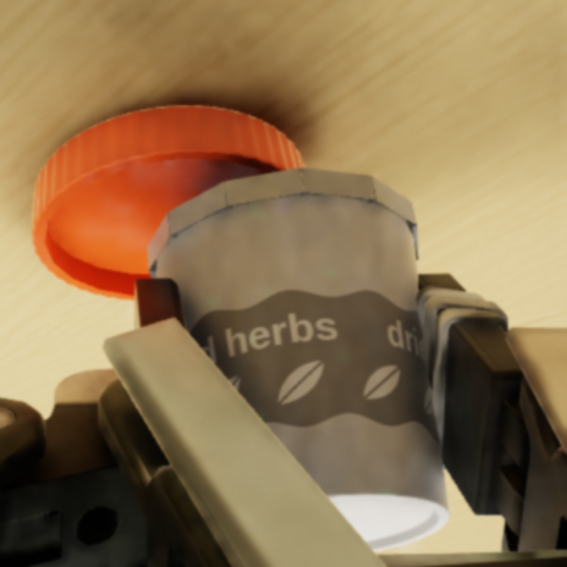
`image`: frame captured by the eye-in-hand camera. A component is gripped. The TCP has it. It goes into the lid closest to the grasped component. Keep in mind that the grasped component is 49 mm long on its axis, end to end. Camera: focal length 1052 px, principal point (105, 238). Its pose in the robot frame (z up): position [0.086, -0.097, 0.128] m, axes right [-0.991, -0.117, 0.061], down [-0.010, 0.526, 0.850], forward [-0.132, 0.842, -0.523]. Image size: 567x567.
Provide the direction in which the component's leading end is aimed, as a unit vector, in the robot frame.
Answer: [-0.01, -0.03, -1.00]
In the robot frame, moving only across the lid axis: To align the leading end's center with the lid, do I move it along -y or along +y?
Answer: +y
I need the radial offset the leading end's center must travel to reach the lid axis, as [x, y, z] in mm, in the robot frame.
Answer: [15.8, 11.0, 0.0]
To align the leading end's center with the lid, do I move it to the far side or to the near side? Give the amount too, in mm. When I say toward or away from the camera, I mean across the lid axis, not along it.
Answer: 6.1 mm to the far side
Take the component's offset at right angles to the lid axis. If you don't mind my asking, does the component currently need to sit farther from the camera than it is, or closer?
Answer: farther
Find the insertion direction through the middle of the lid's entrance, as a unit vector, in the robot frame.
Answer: [0.00, 0.00, -1.00]
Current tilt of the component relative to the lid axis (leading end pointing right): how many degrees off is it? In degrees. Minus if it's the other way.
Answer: 1
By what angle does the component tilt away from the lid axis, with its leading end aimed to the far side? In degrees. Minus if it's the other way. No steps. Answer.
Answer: -1
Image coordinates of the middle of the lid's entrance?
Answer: (174, 234)
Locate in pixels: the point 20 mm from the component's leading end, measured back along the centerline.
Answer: (296, 349)
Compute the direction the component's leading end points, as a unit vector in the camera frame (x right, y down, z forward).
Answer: [-0.04, -0.86, 0.50]
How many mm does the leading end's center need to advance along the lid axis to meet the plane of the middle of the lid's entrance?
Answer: 8.3 mm
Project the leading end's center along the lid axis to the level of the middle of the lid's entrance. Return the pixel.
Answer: (273, 201)
